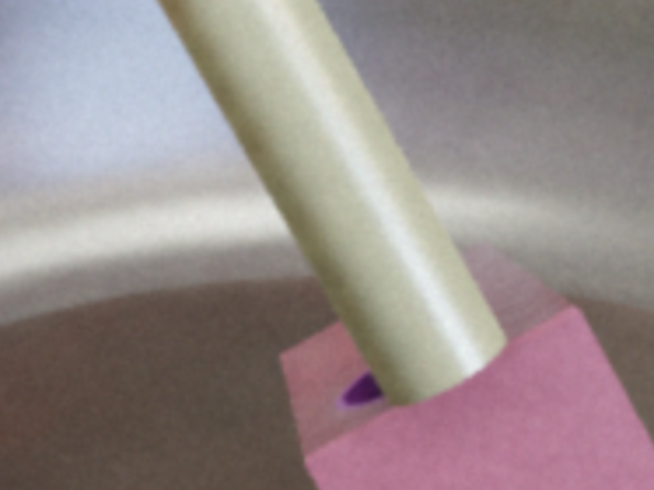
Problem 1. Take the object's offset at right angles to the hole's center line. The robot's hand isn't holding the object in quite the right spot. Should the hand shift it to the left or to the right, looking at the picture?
It should shift it to the left.
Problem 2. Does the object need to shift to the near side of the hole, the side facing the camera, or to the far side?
far
